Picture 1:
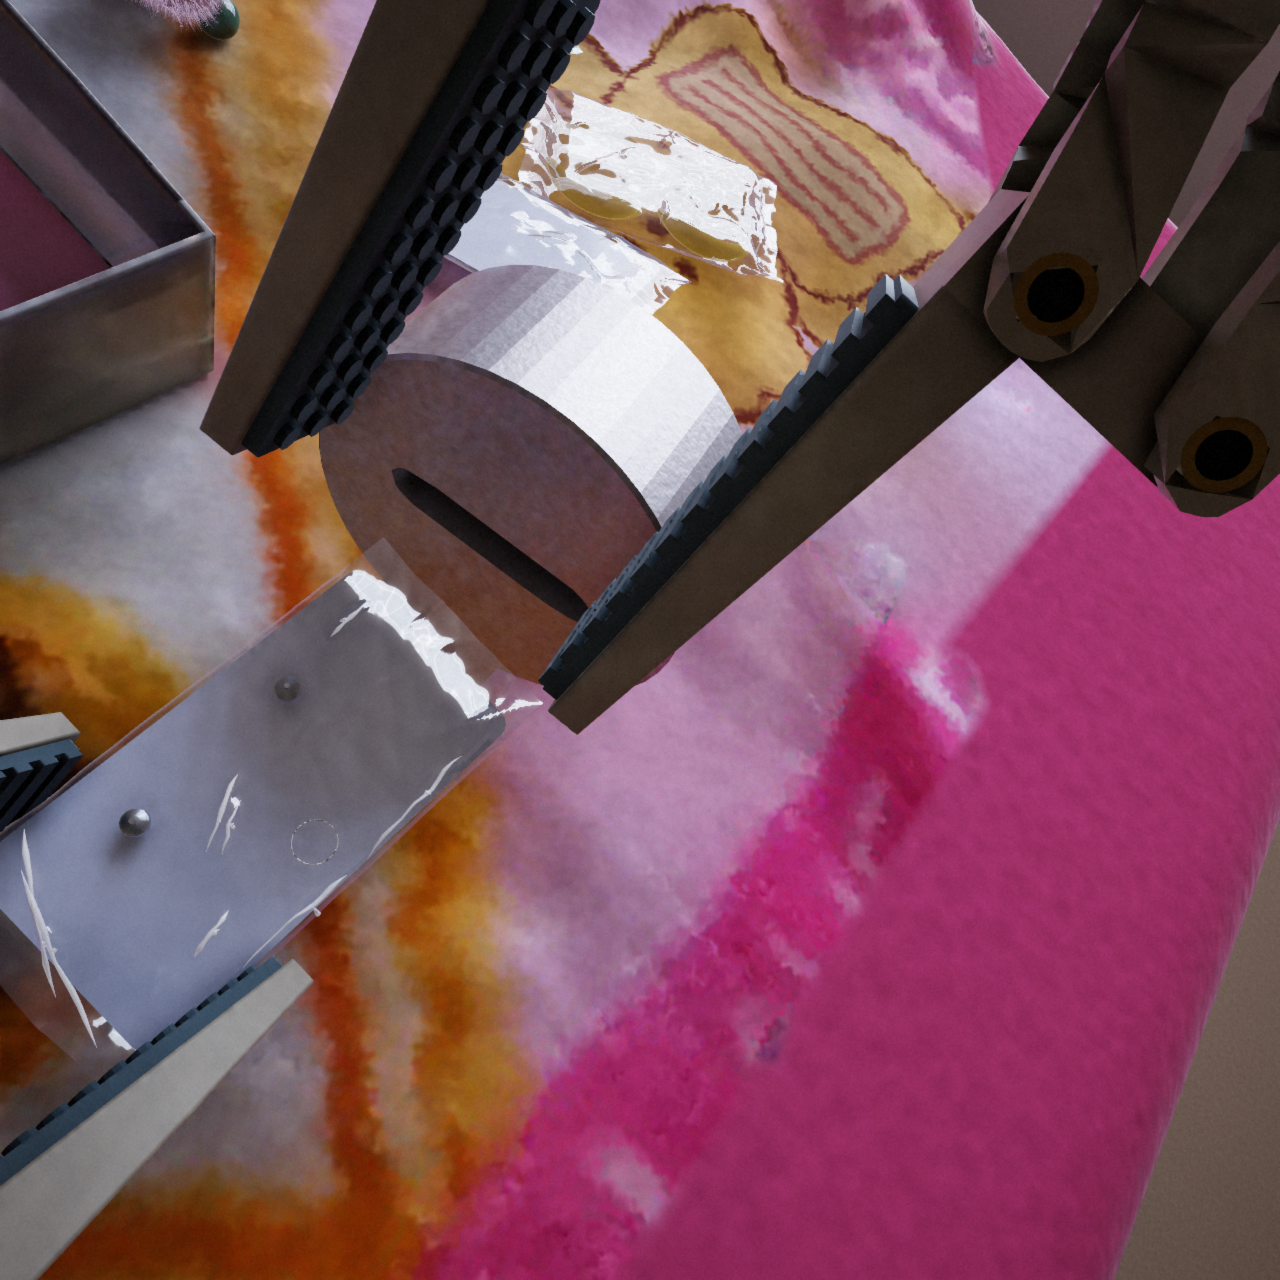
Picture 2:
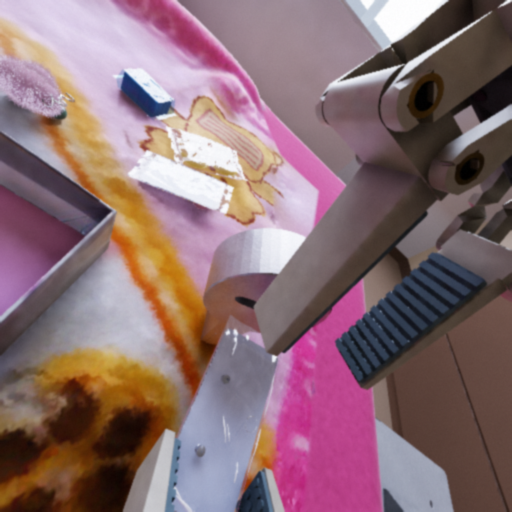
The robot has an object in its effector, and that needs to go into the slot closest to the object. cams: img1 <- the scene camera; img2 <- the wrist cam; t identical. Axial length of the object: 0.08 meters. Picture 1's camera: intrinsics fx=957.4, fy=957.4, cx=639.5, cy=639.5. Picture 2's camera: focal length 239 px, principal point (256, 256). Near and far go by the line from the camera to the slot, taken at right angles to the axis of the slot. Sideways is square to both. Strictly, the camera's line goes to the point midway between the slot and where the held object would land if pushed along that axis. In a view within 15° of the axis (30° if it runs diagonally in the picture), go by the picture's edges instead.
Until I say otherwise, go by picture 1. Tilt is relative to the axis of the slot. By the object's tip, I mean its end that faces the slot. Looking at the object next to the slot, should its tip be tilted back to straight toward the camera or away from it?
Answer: Its tip should be tilted back away from the camera.

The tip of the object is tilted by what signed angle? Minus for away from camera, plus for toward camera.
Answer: +13°

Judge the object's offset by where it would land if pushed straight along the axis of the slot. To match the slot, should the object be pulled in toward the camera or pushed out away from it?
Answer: Pulled in

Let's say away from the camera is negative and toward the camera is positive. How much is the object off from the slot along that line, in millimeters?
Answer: -10.3 mm

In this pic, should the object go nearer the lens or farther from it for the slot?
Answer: Nearer

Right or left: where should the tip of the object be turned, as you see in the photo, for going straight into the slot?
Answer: left

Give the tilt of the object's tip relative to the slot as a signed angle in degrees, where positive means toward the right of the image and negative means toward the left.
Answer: +10°
